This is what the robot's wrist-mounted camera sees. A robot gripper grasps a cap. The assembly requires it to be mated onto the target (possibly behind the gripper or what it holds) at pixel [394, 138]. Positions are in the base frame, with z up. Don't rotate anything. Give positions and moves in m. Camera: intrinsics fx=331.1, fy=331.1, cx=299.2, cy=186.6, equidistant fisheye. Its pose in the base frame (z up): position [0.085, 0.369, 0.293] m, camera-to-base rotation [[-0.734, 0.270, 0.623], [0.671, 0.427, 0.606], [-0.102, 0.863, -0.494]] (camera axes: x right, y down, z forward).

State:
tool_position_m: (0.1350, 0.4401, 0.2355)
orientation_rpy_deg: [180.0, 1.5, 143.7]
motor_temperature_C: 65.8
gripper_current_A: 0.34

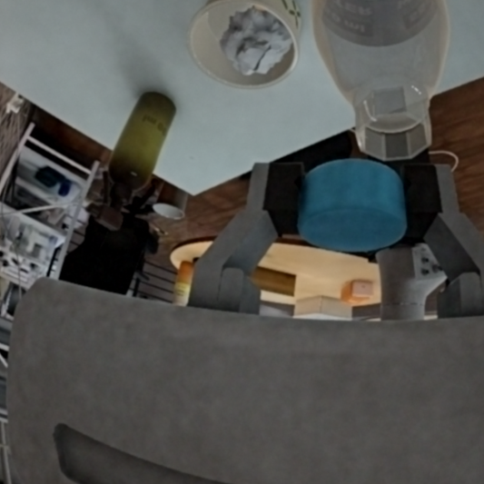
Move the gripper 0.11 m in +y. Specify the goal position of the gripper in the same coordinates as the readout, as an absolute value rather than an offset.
(0.1350, 0.5501, 0.2355)
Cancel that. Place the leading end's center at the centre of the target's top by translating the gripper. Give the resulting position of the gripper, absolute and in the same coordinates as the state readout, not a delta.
(0.1219, 0.4446, 0.2191)
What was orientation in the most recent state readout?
[180.0, 1.5, 143.7]
